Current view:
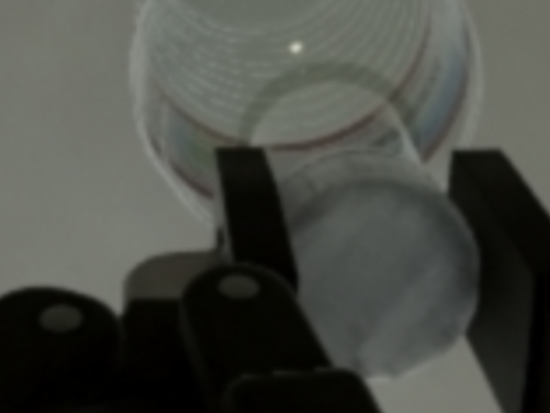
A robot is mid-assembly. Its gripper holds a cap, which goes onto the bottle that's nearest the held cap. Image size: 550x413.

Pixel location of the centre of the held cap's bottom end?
(355, 245)

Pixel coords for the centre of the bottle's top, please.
(328, 153)

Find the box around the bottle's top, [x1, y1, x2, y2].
[234, 64, 423, 238]

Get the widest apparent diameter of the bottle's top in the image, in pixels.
190

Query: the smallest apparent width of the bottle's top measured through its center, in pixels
173

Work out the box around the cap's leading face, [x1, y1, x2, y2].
[253, 146, 456, 342]

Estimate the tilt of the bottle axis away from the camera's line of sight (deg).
24.3

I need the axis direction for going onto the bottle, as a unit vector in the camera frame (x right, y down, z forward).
[0.00, -0.31, 0.95]

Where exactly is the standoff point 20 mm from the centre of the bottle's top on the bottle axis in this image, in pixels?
(347, 209)

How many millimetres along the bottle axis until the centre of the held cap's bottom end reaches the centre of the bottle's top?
24.8 mm

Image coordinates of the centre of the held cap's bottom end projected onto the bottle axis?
(352, 224)

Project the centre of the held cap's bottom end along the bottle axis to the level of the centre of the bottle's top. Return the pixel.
(331, 172)

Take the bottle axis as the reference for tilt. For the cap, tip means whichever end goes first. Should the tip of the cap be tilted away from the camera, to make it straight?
No

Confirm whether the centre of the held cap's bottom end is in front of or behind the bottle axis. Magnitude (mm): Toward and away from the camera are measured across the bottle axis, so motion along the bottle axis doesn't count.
3.2 mm behind

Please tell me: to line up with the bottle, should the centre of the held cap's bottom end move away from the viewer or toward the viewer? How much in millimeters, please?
3.2 mm toward
